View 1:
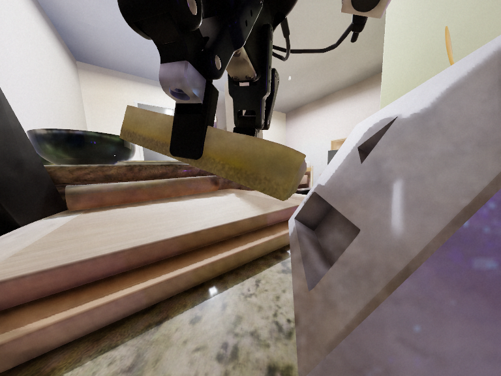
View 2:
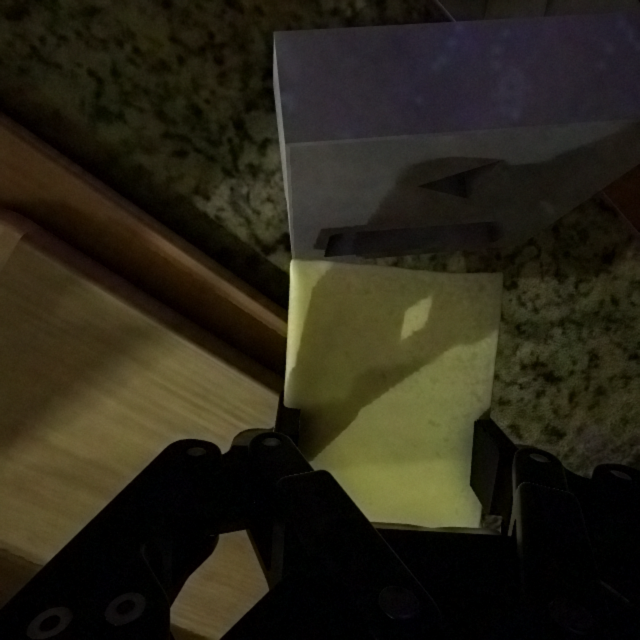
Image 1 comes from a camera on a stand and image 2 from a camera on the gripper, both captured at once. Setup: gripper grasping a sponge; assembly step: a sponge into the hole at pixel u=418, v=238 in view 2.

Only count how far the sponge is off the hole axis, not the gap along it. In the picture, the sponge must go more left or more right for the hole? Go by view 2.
More right
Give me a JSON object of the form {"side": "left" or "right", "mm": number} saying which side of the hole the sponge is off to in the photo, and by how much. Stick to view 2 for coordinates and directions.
{"side": "left", "mm": 11}
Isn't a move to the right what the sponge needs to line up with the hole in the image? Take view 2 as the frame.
Yes
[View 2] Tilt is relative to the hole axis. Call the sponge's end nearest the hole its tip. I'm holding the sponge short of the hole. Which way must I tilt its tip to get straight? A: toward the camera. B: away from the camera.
B
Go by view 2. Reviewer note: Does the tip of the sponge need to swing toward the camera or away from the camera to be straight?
The tip needs to swing 10° away from the camera.
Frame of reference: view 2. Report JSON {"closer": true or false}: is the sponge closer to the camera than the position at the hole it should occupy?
{"closer": true}
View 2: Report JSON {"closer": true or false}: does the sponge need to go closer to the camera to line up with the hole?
{"closer": false}
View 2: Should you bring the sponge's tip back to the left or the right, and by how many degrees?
The left, 12°
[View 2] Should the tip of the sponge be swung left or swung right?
It should be swung left.
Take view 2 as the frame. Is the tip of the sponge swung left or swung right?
It's swung right.
